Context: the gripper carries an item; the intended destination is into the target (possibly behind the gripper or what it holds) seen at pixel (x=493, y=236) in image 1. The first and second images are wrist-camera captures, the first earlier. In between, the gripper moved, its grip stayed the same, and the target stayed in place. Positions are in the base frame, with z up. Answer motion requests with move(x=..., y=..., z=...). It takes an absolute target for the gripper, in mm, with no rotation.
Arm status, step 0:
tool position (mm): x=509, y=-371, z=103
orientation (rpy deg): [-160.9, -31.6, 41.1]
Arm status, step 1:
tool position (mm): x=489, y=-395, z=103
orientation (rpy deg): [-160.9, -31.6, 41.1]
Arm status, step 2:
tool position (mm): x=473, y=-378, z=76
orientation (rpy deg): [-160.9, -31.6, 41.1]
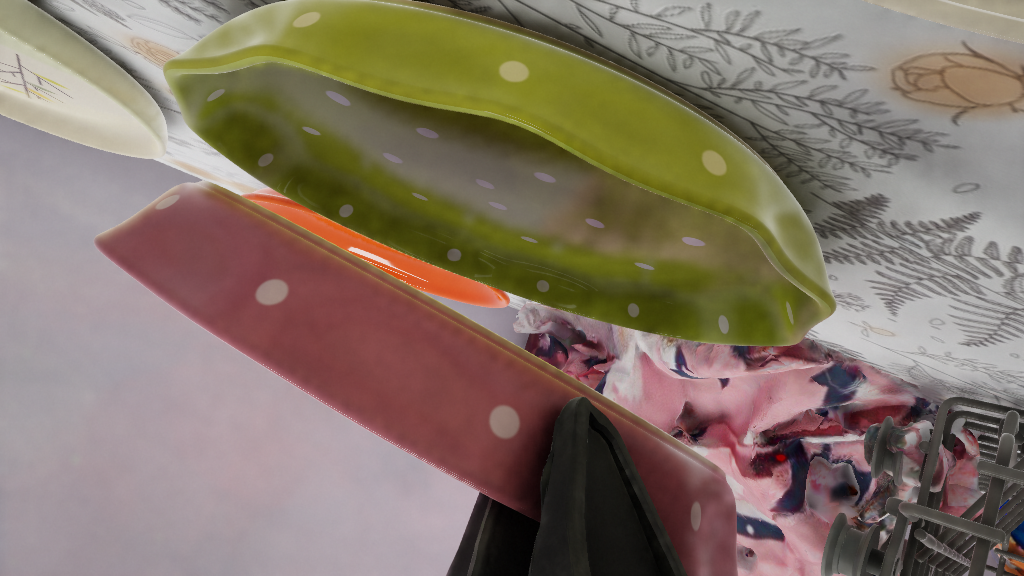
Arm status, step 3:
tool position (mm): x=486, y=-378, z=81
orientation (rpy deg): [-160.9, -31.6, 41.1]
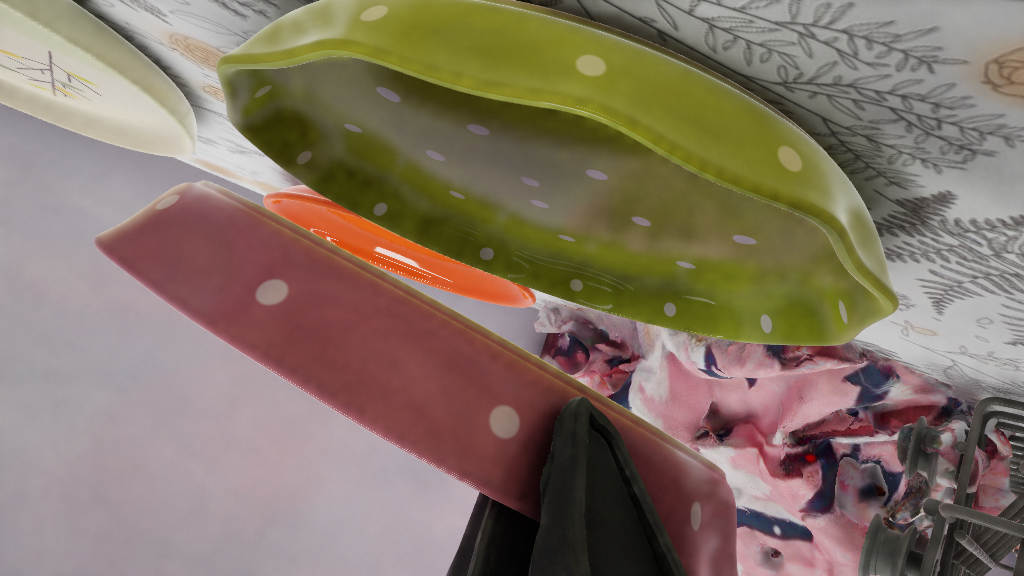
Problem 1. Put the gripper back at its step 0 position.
move(x=509, y=-371, z=103)
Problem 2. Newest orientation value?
[-160.9, -31.6, 41.1]
